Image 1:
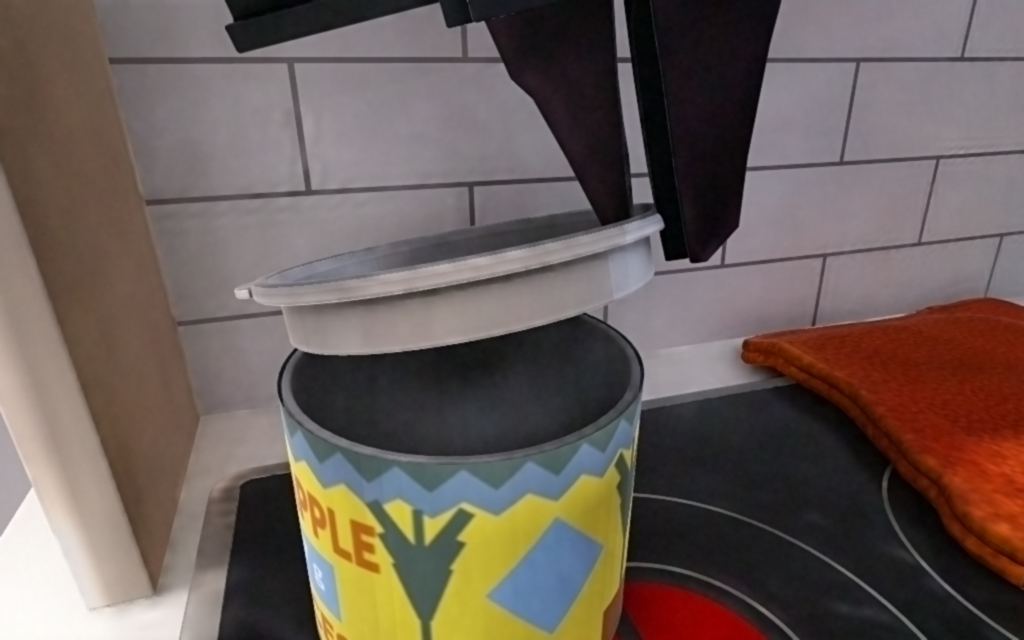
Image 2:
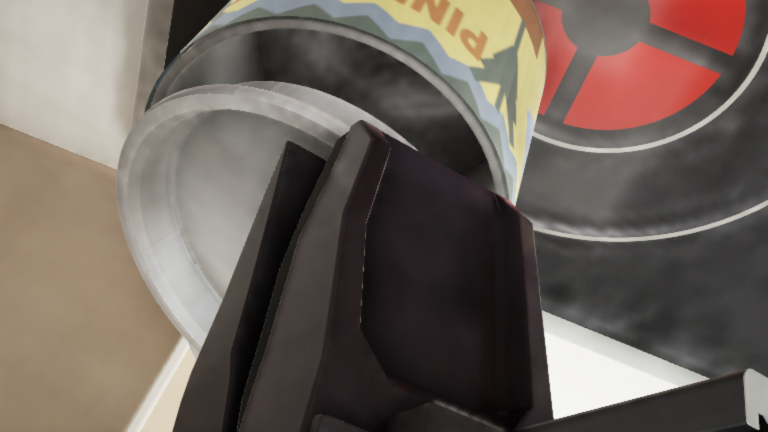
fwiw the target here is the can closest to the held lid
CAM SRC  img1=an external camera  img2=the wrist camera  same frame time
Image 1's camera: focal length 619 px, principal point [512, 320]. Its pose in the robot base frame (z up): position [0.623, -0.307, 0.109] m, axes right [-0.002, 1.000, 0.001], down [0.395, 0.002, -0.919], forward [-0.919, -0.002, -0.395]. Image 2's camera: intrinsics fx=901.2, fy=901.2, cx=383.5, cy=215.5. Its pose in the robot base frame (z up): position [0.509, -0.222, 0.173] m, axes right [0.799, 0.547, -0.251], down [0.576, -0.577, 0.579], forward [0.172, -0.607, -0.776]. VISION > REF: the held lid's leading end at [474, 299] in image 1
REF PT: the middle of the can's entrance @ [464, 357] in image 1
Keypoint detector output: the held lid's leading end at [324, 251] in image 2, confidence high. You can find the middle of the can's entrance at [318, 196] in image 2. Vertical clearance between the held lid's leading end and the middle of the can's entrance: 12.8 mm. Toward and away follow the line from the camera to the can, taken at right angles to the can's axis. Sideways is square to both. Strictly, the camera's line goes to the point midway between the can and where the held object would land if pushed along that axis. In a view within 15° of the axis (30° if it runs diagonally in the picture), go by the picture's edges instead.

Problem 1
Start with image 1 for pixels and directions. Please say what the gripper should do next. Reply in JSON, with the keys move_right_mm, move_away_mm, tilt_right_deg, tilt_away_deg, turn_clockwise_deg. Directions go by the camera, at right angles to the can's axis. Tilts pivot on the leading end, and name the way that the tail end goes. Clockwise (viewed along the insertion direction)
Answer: {"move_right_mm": -1.9, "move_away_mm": 4.7, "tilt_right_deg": 9, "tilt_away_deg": -12, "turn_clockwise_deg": 0}
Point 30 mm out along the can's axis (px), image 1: [458, 188]
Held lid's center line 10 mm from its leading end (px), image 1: [462, 239]
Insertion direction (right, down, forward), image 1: [0.00, 0.92, 0.39]
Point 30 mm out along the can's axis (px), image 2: [251, 317]
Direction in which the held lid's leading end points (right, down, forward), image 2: [0.49, -0.55, 0.67]
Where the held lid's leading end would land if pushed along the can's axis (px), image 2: [348, 203]
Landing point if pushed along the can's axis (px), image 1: [475, 369]

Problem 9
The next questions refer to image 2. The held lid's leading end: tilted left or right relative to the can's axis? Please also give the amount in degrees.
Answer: 13° right
